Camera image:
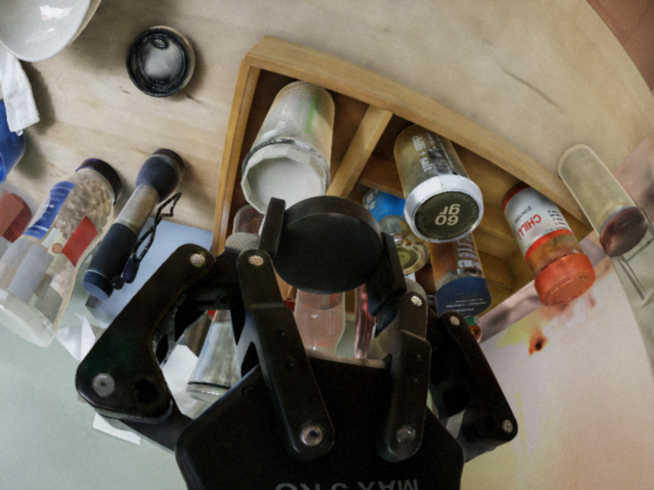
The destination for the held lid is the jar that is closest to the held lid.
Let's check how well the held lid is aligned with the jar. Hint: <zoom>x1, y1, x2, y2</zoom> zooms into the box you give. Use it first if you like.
<zoom>230, 60, 480, 310</zoom>
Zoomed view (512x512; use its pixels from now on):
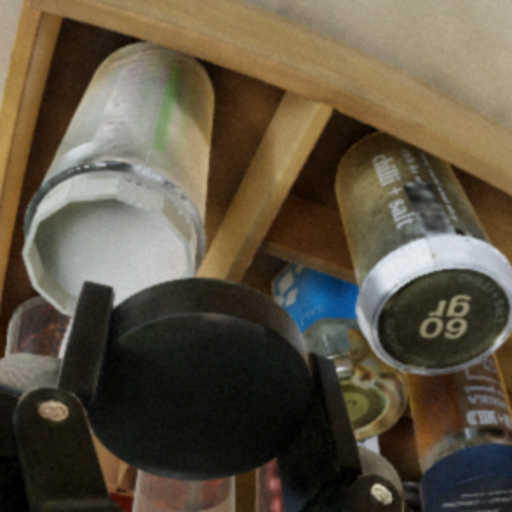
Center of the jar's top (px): (107, 266)
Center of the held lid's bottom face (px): (197, 370)
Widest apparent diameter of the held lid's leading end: 219 px
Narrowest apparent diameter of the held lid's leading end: 168 px
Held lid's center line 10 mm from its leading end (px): (199, 401)
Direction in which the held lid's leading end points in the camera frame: [-0.02, -0.67, 0.75]
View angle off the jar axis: 41 deg
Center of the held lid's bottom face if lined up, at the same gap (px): (89, 344)
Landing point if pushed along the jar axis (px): (203, 291)

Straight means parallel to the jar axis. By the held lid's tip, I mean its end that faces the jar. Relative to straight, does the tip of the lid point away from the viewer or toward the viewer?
away

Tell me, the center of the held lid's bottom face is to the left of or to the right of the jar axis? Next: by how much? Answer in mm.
Right, 25 mm

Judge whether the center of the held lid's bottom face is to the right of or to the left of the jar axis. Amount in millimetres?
Right, 25 mm

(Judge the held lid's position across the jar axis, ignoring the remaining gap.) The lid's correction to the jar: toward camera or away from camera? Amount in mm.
Toward camera, 4 mm.

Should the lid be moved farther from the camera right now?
No

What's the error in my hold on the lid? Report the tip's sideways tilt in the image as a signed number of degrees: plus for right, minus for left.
-3°

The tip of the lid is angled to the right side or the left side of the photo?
It is angled to the left side.
